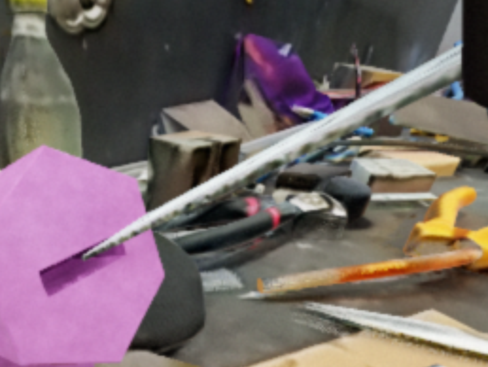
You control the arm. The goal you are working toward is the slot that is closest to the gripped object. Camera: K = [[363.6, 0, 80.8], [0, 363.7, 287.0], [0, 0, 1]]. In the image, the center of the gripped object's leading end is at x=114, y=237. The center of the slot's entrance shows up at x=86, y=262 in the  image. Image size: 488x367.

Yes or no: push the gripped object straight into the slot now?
No. Tilt the gripped object's tail end 12 degrees down in the image and 3 degrees away from the camera, pivoting on its leading end. Turn it 6 degrees clockwise, as seen from its tail end. Move the gripped object 4.8 mm down in the image. Then guide it straight in.

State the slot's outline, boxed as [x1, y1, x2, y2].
[37, 232, 126, 297]

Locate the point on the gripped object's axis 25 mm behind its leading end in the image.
x=212, y=186

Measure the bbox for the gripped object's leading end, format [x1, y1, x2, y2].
[80, 216, 144, 261]

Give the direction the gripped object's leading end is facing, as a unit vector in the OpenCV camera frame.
[-0.50, 0.18, 0.85]

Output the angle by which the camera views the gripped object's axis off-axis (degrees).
40

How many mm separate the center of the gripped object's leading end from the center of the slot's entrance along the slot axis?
10.9 mm

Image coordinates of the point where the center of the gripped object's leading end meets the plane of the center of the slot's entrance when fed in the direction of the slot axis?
x=83, y=241

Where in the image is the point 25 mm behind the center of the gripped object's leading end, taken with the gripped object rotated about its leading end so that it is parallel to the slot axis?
x=224, y=222
